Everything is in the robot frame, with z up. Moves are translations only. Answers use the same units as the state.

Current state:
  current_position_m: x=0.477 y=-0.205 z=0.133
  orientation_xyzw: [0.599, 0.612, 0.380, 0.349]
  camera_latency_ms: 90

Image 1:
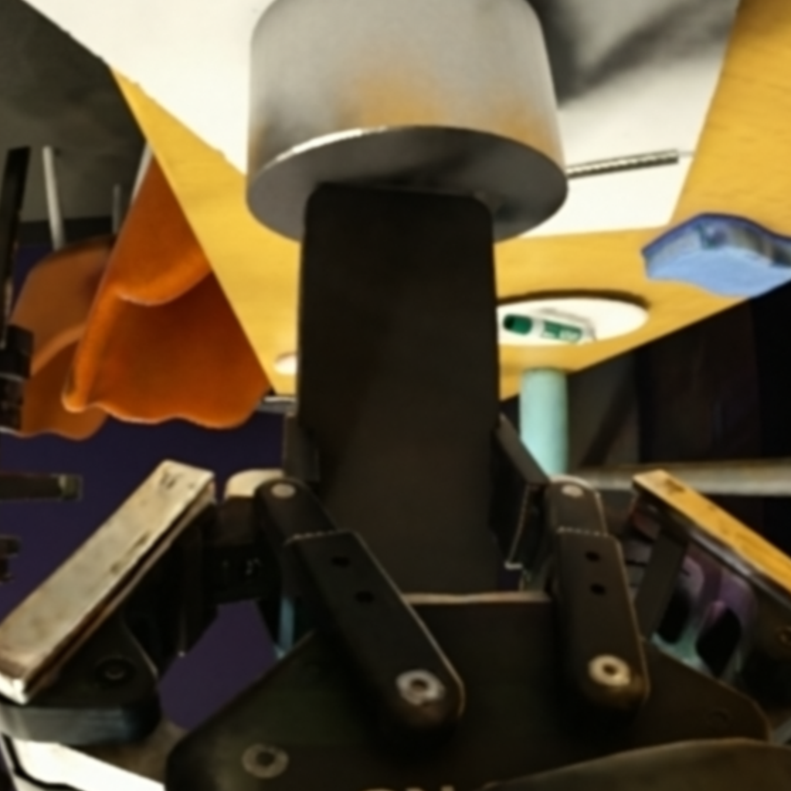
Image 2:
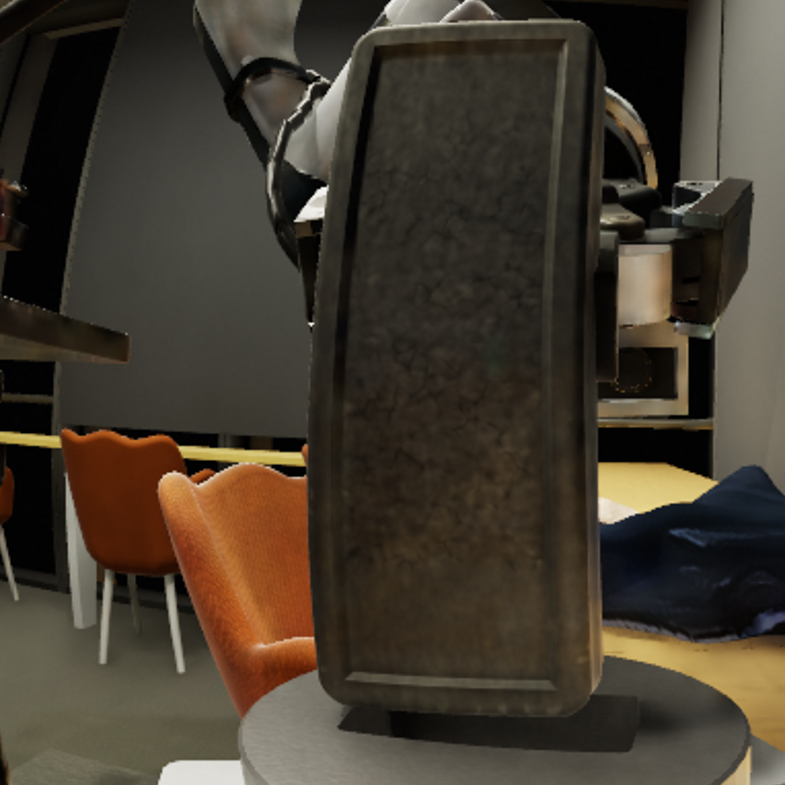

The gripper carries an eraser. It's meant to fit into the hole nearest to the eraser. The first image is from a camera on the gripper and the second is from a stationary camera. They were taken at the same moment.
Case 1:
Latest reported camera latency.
90 ms
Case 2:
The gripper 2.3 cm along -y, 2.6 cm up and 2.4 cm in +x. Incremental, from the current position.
x=0.024 y=-0.023 z=0.026
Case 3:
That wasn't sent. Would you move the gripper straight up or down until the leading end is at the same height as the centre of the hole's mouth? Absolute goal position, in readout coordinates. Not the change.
x=0.477 y=-0.205 z=0.131
